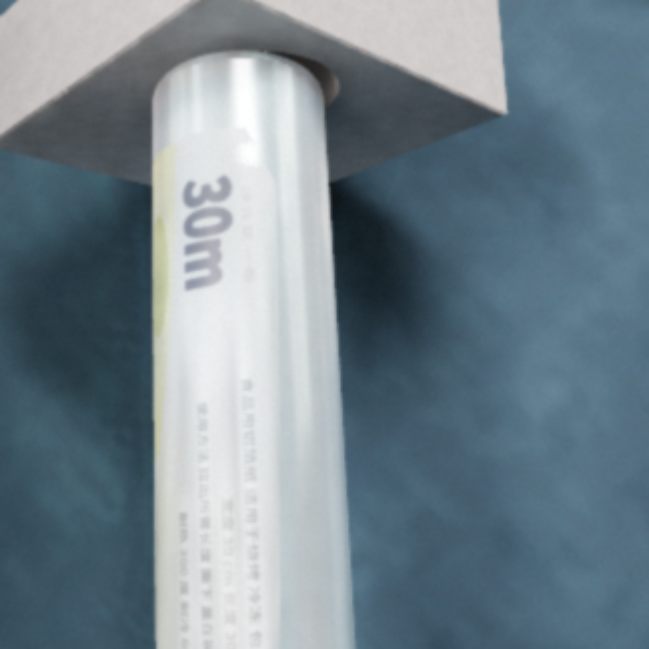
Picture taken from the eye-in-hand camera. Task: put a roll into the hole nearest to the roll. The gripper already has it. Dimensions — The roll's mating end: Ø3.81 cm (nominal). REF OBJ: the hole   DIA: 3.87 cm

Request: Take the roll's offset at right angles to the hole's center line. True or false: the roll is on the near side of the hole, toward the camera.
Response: True
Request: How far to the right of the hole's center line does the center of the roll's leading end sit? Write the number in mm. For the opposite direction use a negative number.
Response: -3.5
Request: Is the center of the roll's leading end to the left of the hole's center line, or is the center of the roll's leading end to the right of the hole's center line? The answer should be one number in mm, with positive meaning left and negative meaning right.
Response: 3.5
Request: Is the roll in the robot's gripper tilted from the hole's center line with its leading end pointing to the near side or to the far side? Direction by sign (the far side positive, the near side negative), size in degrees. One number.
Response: 5
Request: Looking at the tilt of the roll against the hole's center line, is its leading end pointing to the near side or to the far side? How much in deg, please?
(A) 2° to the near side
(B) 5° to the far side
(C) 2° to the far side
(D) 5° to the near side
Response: B
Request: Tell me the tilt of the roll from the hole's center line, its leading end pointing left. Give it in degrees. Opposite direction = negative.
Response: 0
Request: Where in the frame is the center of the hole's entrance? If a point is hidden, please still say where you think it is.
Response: (253, 93)
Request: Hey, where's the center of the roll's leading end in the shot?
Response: (237, 93)
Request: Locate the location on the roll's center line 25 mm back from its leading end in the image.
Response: (241, 197)
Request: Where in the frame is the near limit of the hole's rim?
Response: (252, 51)
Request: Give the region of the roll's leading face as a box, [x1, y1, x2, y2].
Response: [154, 46, 321, 133]
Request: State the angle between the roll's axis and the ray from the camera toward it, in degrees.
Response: 60
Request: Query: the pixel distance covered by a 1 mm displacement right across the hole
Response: 4.4
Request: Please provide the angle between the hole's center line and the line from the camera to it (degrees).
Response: 65
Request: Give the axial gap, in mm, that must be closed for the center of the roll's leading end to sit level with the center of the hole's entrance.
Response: 1.7 mm
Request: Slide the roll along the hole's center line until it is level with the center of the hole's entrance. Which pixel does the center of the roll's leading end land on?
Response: (237, 86)
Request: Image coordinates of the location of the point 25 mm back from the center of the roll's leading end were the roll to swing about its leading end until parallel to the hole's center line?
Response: (242, 201)
